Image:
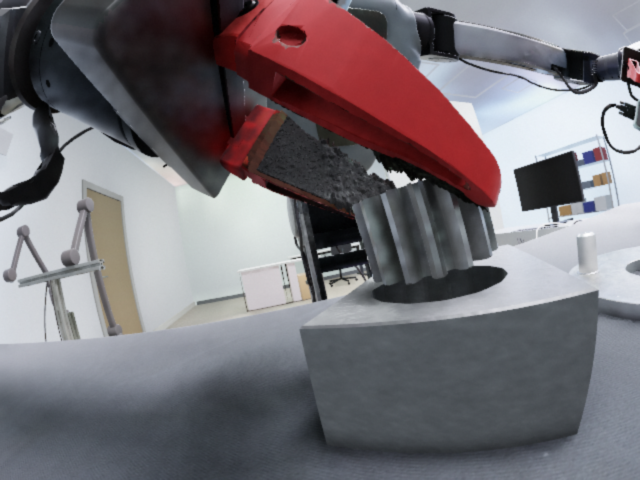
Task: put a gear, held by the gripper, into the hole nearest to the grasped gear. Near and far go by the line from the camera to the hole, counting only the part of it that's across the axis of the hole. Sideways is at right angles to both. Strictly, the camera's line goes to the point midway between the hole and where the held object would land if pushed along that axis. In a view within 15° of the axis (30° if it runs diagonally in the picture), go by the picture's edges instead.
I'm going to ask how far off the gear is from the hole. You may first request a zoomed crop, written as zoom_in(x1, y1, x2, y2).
zoom_in(310, 100, 580, 370)
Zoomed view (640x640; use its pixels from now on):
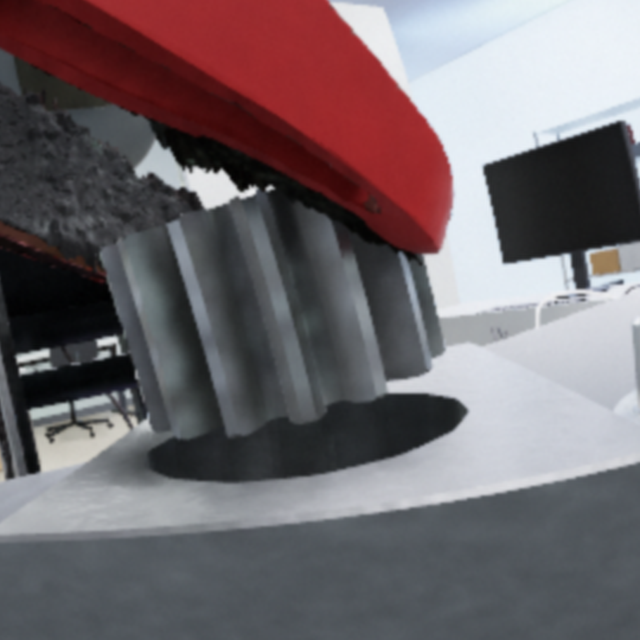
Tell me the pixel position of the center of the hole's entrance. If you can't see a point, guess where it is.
(305, 430)
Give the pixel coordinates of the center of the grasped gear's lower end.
(297, 384)
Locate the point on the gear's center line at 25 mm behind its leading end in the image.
(247, 208)
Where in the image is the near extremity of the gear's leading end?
(304, 424)
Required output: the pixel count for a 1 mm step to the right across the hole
7.0
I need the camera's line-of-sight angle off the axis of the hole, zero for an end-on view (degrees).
78 degrees
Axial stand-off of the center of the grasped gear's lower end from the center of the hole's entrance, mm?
6.6 mm
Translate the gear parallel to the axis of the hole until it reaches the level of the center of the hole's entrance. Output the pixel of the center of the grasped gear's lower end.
(304, 431)
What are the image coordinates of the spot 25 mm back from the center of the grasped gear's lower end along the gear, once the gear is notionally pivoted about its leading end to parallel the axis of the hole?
(263, 205)
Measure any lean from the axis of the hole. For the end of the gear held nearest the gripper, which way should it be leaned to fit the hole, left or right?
right
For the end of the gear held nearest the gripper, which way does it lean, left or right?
left
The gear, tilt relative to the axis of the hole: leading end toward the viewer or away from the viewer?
Away
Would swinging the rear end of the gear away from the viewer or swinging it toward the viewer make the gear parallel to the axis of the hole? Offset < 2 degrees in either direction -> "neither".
Away
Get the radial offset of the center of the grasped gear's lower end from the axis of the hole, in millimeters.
0.3 mm
